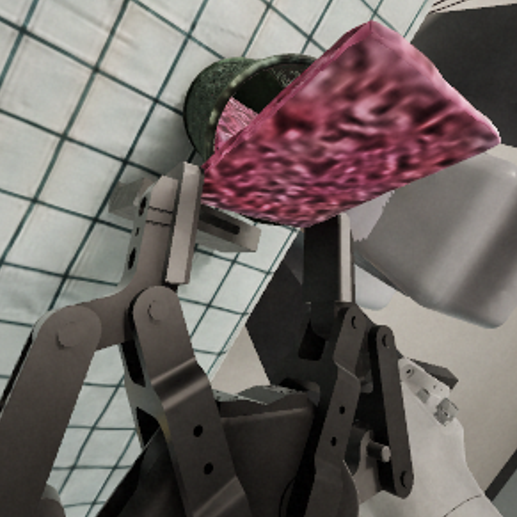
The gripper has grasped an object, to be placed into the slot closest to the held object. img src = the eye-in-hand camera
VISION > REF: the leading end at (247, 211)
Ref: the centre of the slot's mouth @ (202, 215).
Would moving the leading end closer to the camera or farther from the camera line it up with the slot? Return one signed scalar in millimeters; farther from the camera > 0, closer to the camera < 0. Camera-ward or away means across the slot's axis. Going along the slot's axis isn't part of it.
29.7
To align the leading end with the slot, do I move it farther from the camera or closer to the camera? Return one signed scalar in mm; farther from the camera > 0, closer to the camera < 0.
29.7
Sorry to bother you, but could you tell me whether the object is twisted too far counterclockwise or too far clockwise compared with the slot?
Counterclockwise
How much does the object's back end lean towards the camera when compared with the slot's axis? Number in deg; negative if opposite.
2
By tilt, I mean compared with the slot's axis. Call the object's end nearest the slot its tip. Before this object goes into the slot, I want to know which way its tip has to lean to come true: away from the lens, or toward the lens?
Toward the lens
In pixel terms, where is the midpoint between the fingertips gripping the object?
(264, 202)
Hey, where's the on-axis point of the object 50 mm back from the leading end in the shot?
(330, 161)
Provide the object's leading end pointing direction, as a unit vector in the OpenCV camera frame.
[-0.63, 0.34, 0.70]
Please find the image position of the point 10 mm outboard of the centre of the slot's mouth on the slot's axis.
(210, 214)
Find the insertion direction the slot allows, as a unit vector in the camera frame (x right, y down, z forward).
[-0.71, 0.12, 0.70]
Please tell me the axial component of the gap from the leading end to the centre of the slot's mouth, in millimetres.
87.2 mm
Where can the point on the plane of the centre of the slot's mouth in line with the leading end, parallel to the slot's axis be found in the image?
(158, 225)
